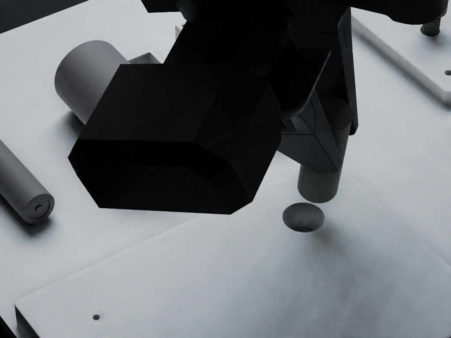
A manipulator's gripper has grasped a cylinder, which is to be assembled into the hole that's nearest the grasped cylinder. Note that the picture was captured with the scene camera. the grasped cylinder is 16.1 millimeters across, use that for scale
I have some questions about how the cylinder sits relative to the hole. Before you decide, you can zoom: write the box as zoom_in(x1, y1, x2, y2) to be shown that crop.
zoom_in(200, 40, 440, 280)
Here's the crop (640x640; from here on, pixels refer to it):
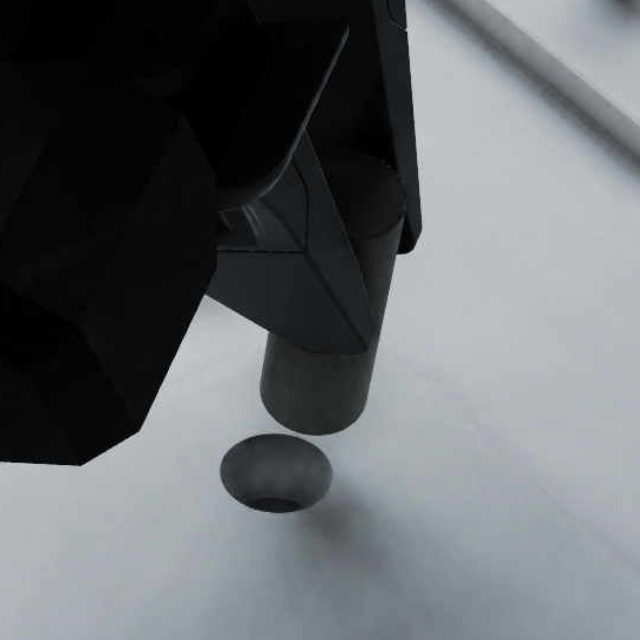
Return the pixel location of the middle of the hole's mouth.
(276, 472)
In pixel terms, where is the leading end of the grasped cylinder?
(313, 392)
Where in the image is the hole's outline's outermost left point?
(220, 468)
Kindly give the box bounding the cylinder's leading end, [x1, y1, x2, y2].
[259, 348, 366, 437]
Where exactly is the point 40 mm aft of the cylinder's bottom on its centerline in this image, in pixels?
(342, 232)
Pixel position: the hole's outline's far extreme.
(279, 433)
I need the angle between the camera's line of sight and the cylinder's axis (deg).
35°
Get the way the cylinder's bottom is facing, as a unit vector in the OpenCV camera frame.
[-0.05, 0.57, 0.82]
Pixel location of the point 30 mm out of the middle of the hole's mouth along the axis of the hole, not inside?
(285, 324)
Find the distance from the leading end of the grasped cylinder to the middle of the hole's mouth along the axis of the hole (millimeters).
12 mm
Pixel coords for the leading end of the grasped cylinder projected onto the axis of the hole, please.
(280, 413)
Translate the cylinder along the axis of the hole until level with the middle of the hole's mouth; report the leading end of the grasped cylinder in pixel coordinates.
(309, 451)
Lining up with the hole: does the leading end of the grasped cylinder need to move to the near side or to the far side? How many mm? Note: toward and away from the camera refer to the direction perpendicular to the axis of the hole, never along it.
near side, 5 mm
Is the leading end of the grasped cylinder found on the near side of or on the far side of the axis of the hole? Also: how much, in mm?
far side, 5 mm
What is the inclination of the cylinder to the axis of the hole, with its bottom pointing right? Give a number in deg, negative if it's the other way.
-4
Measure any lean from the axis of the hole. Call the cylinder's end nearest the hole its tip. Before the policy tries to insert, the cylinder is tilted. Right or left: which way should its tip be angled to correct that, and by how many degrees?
Right, 4 degrees
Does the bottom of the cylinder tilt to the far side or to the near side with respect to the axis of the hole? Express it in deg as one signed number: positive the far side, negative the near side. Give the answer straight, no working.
12
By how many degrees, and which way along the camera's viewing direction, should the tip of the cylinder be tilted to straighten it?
12° toward the camera
